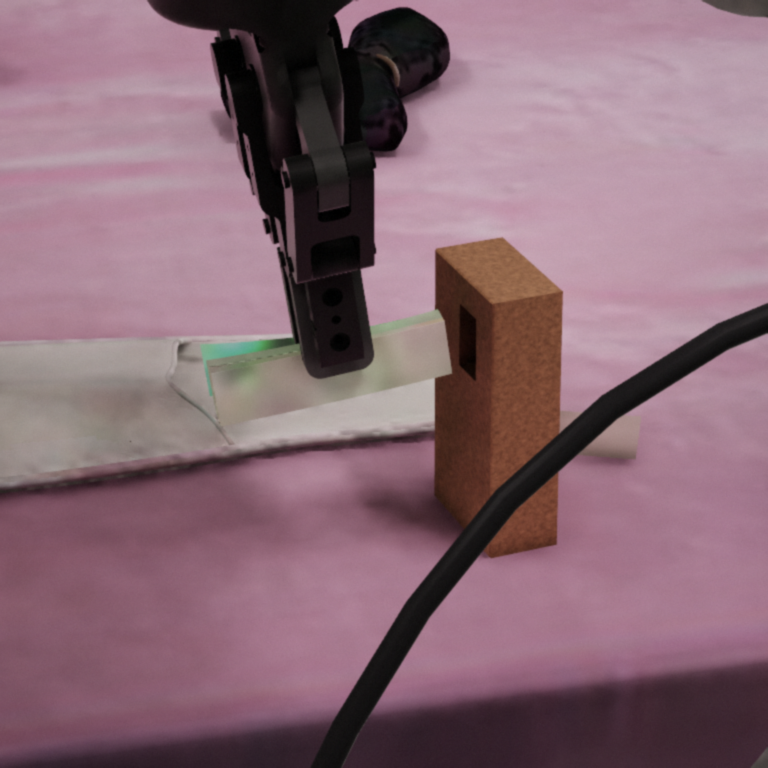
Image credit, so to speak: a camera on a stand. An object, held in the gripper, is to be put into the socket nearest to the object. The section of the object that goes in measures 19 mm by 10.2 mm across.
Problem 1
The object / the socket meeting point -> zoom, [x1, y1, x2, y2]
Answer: [260, 170, 580, 490]
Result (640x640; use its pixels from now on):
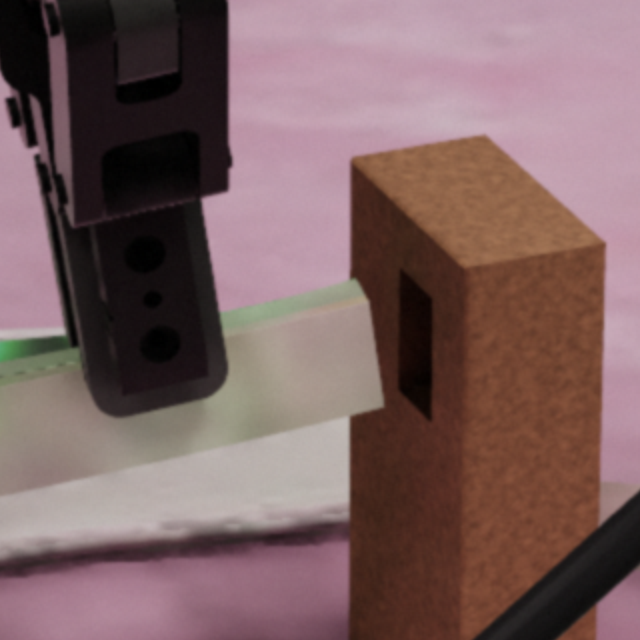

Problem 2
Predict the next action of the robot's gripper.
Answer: Tilt the object's rear end 2.1° up in the image and 13.1° towards the camera, pivoting on its leading end. Move the object 1.7 mm down in the image. Then push it straight in.

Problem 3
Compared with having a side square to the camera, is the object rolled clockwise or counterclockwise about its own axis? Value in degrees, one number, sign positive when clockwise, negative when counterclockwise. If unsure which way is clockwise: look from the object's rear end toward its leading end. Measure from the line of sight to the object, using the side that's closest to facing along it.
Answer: 26.7

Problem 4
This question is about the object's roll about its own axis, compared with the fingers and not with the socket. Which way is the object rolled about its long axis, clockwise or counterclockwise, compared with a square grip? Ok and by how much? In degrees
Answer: Counterclockwise, 1.1°
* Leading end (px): (370, 342)
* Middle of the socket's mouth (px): (415, 344)
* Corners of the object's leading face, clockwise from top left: (356, 277), (369, 301), (384, 407), (371, 382)
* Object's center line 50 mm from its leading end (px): (66, 409)
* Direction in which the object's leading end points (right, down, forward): [0.97, -0.21, 0.11]
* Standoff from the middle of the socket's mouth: 7.3 mm
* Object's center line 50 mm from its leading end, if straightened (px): (78, 395)
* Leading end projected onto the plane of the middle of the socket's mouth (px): (412, 334)
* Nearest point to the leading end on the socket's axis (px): (373, 352)
